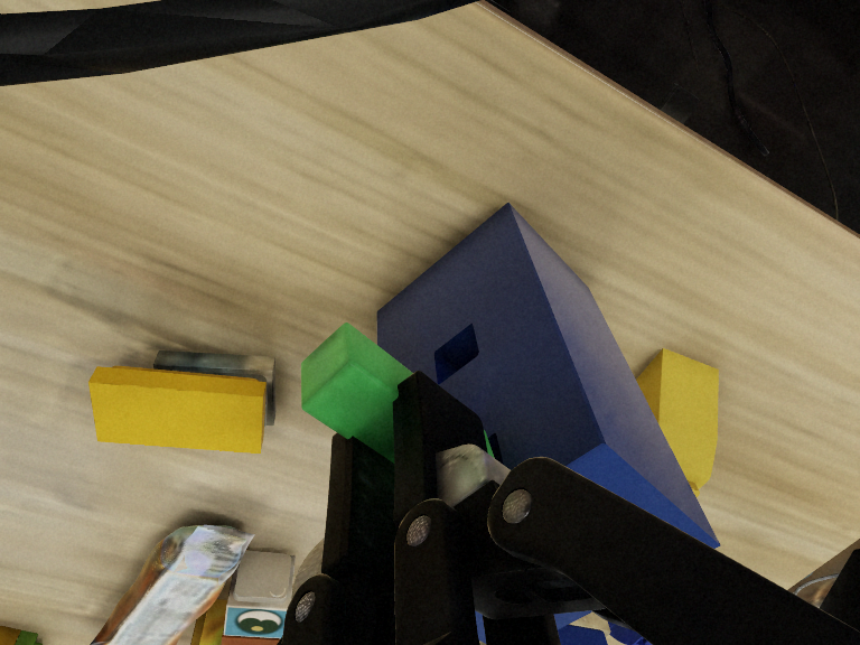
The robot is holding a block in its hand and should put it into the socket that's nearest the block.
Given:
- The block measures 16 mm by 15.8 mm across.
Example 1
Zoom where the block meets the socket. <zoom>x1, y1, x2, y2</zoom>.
<zoom>280, 270, 610, 600</zoom>
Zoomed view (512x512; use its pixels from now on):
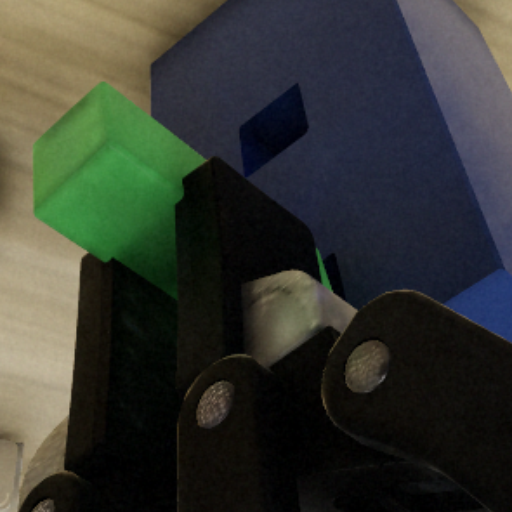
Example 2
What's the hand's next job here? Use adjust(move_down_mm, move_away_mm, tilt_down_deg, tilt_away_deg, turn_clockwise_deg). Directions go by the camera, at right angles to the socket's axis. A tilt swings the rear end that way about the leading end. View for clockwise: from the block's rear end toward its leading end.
adjust(-0.1, 0.4, 0, 0, 5)
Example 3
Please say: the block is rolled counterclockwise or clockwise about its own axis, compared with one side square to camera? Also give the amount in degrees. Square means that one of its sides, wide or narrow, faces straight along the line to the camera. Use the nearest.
28° clockwise
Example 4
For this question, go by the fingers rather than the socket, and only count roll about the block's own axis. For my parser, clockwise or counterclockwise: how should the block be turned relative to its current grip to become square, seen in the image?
clockwise
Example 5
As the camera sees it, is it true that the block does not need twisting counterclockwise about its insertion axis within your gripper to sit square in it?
Yes
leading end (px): x=295, y=310
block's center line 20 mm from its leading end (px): x=210, y=249
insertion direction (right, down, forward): [0.68, 0.57, 0.46]
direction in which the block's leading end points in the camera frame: [0.67, 0.57, 0.47]
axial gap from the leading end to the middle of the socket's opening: 2.2 mm
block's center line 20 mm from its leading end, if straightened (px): x=210, y=248
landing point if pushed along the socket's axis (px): x=304, y=316
